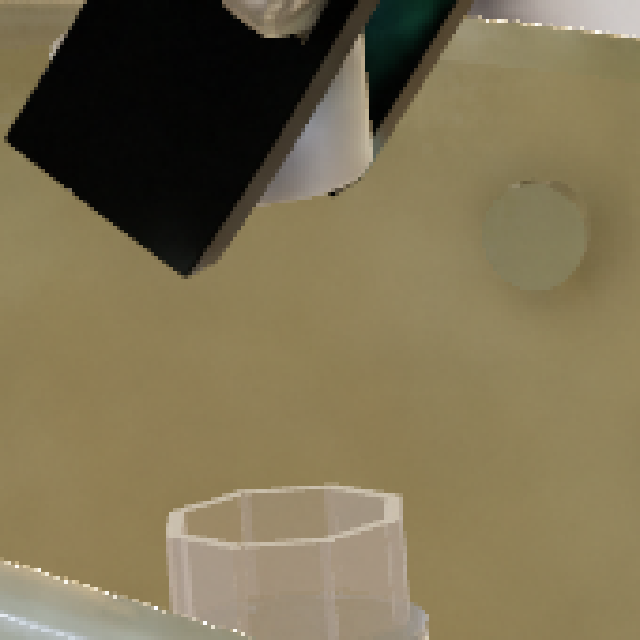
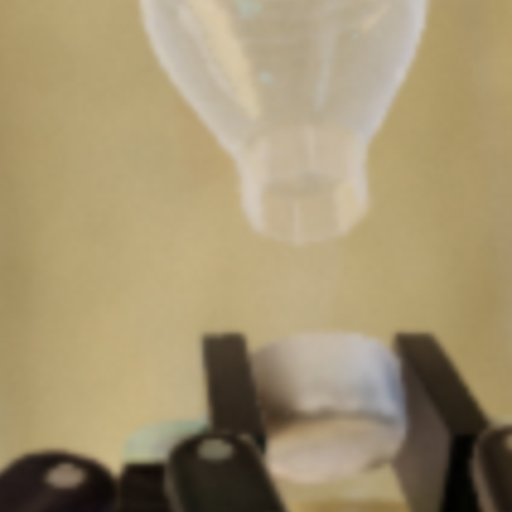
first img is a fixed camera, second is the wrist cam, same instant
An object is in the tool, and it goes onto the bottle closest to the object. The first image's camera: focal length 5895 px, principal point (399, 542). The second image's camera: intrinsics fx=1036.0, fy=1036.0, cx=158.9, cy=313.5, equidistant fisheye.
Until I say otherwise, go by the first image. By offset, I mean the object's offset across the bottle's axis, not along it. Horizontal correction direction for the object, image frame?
right

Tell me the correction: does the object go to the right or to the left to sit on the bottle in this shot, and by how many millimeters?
To the right, 4 millimeters
